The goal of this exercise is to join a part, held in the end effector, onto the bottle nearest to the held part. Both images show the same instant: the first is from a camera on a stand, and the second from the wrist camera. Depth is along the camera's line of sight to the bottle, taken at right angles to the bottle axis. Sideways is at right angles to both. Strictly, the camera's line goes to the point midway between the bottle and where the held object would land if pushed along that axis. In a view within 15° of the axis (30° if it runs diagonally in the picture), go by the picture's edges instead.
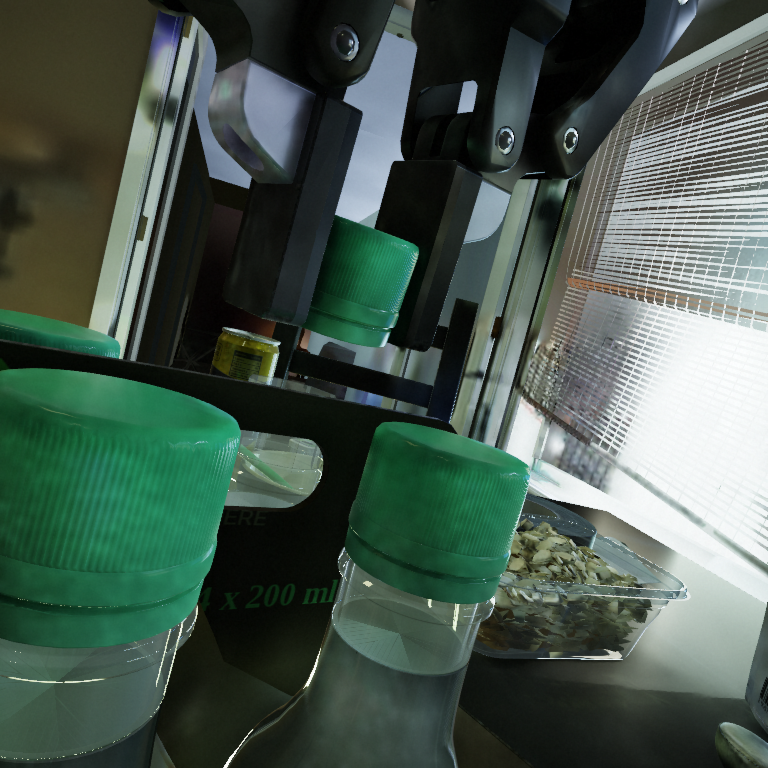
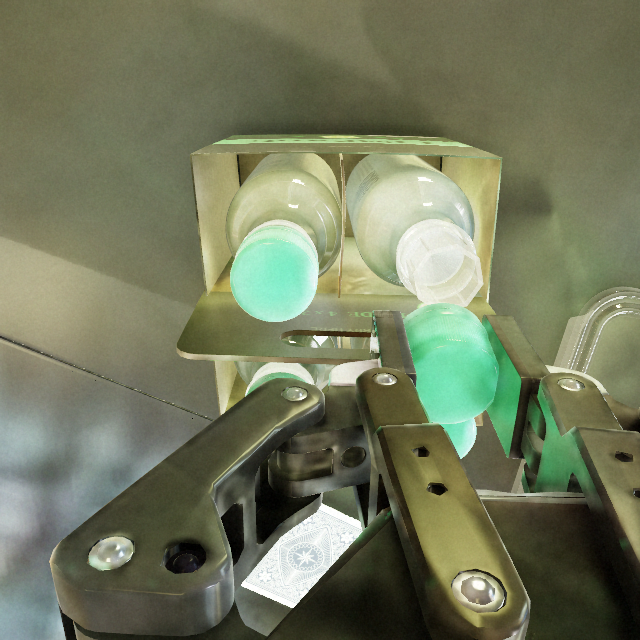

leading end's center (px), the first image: [326, 324]
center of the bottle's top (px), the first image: [293, 386]
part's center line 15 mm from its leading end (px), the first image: [350, 252]
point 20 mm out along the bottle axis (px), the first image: [316, 300]
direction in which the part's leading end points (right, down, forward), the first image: [-0.33, 0.92, 0.22]
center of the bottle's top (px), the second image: [448, 278]
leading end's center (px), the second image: [438, 342]
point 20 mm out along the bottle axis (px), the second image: [463, 301]
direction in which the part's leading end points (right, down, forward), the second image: [0.03, -0.50, 0.87]
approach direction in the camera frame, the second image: [0.00, -0.36, 0.93]
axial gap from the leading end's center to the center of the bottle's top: 15.5 mm
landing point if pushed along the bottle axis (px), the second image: [429, 322]
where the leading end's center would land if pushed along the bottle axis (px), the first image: [306, 398]

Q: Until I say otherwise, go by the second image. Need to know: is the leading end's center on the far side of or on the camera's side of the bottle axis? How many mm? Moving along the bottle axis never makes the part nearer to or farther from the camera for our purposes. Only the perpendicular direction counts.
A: 9.2 mm to the far side

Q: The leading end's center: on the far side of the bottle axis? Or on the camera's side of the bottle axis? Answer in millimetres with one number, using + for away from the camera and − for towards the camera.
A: 9.2

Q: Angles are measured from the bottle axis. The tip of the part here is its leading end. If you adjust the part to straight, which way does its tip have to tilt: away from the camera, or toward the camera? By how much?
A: Away from the camera, 7 degrees

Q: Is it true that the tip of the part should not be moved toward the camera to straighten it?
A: Yes

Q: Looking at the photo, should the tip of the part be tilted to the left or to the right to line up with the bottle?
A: To the left.

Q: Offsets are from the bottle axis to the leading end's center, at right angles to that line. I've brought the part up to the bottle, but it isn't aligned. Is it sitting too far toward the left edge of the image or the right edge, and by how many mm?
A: The left edge, 11.2 mm

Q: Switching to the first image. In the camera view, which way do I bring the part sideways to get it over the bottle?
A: To the left

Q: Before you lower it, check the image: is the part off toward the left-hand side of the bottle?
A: No
